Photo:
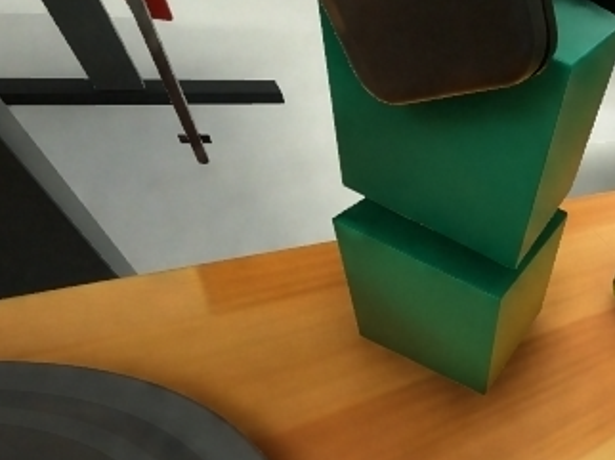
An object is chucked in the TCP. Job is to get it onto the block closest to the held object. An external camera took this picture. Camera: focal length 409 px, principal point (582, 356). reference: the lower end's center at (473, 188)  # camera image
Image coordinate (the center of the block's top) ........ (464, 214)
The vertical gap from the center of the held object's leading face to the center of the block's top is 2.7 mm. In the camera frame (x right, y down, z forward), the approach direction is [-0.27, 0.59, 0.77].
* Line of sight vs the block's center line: 54°
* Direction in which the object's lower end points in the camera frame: [-0.33, 0.56, 0.76]
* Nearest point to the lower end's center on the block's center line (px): (465, 201)
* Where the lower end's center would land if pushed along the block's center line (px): (472, 201)
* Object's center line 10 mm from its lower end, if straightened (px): (476, 131)

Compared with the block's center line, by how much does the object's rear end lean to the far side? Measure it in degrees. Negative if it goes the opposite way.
-1

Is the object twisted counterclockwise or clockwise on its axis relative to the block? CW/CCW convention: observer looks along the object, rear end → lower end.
Counterclockwise

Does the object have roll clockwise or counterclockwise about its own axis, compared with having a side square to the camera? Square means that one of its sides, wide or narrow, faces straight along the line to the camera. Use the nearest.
Clockwise

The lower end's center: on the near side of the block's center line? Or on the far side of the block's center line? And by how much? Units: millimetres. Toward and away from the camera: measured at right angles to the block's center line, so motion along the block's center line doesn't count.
4.2 mm to the far side

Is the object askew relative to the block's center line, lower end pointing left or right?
Left

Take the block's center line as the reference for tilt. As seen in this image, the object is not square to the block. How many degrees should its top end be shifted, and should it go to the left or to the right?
4 degrees, to the left
